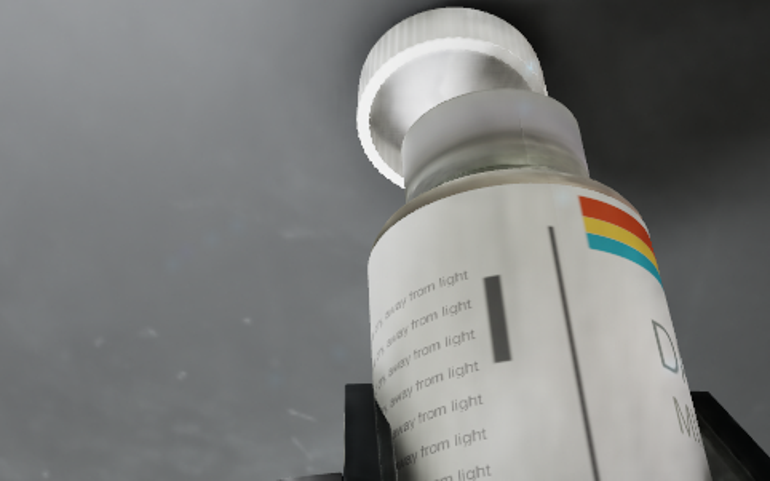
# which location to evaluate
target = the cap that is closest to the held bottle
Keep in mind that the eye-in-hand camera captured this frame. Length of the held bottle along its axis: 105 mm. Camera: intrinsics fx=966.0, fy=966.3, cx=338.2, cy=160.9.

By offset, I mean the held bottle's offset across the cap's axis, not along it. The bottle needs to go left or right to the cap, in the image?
Left
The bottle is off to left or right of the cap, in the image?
Right
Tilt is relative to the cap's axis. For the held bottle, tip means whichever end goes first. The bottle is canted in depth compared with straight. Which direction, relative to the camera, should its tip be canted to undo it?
Away from the camera
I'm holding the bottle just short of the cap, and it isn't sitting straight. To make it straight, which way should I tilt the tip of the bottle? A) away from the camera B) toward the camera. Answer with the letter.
A
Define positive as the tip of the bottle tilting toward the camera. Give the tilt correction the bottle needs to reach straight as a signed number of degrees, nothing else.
-18
